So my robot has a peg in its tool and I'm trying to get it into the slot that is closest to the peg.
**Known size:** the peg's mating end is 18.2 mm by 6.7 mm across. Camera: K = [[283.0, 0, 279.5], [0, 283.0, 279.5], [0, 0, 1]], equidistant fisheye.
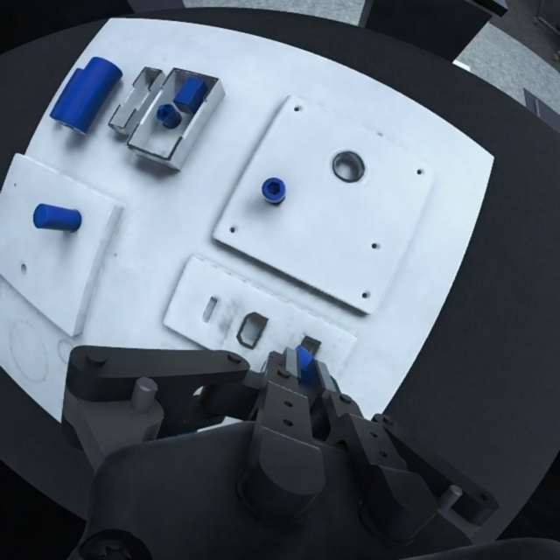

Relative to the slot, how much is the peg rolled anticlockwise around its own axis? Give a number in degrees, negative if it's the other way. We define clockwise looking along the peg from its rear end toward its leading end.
-12

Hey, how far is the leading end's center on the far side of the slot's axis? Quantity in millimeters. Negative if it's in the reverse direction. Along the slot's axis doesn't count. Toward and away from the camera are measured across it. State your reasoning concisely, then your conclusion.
Leading end at (293, 359), slot at (304, 355)
Gap along the axis ≈ 7.7 mm
Pushed straight in, it lands at (293, 354)
Its miss has a component of 2.0 px nearer to the camera
Scale that way ≈ 1.5 px/mm
Offset = 2.0 / 1.5 = 1.3 mm
Answer: -1.3
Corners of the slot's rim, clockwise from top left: (306, 339), (317, 344), (303, 370), (292, 365)
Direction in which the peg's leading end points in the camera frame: [0.02, -0.05, 1.00]
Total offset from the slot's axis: 7.0 mm
